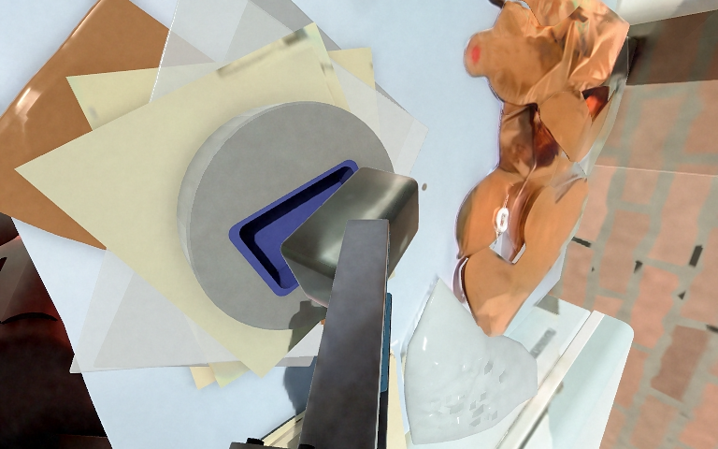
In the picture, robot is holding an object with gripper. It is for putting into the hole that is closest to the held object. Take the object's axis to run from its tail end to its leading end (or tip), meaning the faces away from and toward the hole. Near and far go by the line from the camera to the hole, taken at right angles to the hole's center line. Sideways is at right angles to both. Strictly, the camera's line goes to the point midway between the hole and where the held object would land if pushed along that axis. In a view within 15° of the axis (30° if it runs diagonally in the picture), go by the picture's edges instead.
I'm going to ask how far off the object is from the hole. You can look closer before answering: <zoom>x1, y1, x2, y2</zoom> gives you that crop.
<zoom>150, 70, 400, 320</zoom>
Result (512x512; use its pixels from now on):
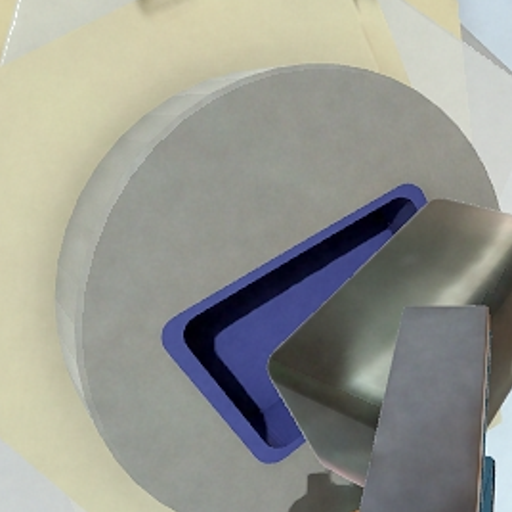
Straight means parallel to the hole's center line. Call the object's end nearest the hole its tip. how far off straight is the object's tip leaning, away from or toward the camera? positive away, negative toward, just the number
-22°
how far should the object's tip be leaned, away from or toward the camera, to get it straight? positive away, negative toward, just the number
+22°
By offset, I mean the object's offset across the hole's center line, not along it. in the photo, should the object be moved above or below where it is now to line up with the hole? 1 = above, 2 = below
2
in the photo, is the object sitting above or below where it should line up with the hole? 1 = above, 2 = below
1
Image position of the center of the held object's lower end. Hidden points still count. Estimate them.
[373, 319]
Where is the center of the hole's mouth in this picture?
[341, 316]
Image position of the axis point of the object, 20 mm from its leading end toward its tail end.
[430, 340]
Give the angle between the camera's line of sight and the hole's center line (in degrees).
34
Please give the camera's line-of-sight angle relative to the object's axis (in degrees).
59
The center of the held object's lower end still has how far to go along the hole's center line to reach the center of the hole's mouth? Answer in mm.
15.5 mm
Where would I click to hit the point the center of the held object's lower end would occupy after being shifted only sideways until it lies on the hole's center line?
[368, 330]
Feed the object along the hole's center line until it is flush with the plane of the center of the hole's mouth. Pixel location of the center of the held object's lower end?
[345, 306]
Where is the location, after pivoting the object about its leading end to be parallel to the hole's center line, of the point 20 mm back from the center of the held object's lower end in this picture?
[413, 338]
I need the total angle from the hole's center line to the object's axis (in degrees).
22
